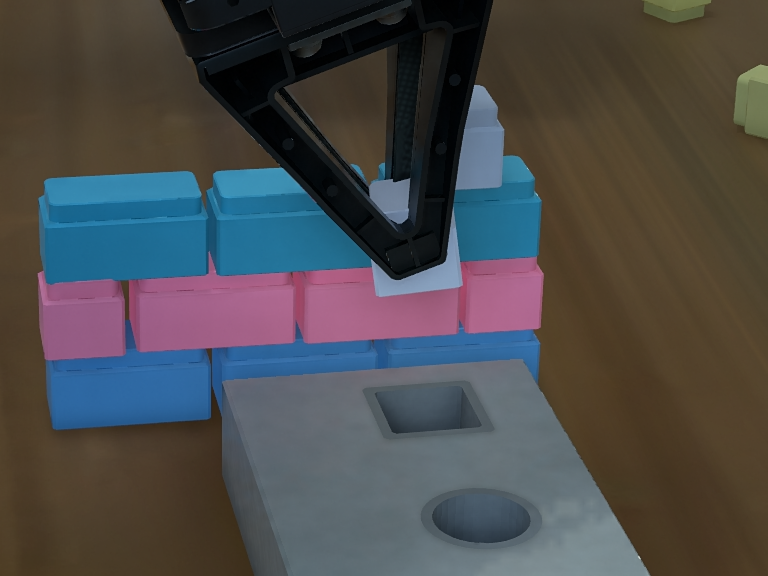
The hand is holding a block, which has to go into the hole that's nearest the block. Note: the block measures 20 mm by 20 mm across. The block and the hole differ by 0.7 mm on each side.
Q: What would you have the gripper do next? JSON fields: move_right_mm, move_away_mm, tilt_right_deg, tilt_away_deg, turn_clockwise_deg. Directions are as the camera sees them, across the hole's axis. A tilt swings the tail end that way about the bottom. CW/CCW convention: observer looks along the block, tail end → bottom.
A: {"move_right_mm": 3.5, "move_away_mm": -6.3, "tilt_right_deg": 8, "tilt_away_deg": 3, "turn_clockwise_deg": -10}
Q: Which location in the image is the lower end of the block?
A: [417, 272]
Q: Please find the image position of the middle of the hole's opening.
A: [427, 409]
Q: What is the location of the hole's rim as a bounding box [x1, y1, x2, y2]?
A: [373, 385, 482, 434]
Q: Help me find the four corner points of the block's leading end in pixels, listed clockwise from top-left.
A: [373, 258], [458, 248], [463, 287], [376, 298]
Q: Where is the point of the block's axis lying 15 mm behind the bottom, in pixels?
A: [410, 215]
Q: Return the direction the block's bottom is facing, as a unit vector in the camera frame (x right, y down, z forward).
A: [0.12, 0.88, 0.46]
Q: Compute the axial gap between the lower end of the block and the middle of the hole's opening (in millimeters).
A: 32.2
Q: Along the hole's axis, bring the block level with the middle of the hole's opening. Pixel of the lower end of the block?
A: [413, 396]
